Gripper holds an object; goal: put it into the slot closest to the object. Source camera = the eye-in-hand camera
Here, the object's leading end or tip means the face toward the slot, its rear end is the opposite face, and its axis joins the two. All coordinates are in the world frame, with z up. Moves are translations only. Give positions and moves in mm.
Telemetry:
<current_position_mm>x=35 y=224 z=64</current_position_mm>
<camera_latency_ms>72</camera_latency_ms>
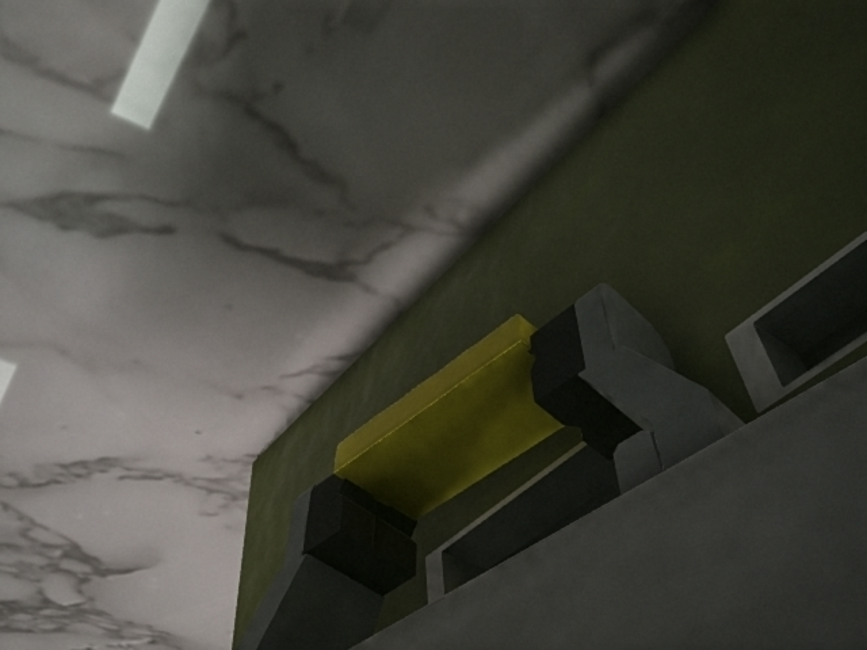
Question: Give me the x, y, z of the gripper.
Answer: x=35 y=224 z=64
